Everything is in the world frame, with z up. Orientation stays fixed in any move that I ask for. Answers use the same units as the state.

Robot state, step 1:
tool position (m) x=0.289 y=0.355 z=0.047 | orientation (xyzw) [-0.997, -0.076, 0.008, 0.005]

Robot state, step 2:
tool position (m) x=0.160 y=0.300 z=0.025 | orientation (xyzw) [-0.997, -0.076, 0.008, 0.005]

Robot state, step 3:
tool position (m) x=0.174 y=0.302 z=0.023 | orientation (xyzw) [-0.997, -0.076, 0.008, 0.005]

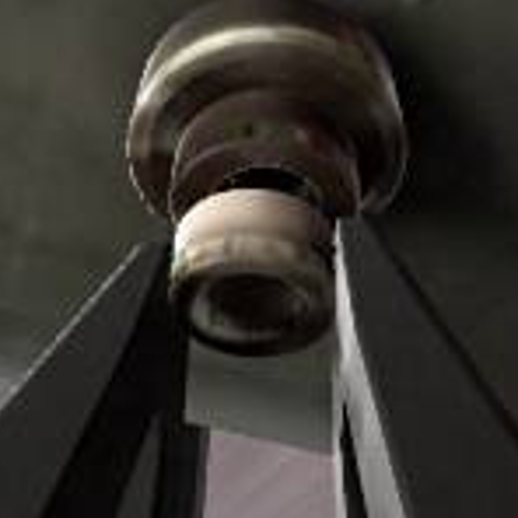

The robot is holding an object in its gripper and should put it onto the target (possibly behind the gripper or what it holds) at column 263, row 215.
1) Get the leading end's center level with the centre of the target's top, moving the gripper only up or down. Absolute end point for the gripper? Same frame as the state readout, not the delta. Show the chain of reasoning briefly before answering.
Now at x=0.174 y=0.302 z=0.023
Move by x=0.000 y=0.000 z=-0.001
x: 0.174 + 0.000 = 0.174
y: 0.302 + 0.000 = 0.302
z: 0.023 - 0.001 = 0.022
So: x=0.174 y=0.302 z=0.022
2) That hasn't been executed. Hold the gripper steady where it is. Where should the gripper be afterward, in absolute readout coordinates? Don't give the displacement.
x=0.174 y=0.302 z=0.023
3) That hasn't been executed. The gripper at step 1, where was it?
x=0.289 y=0.355 z=0.047
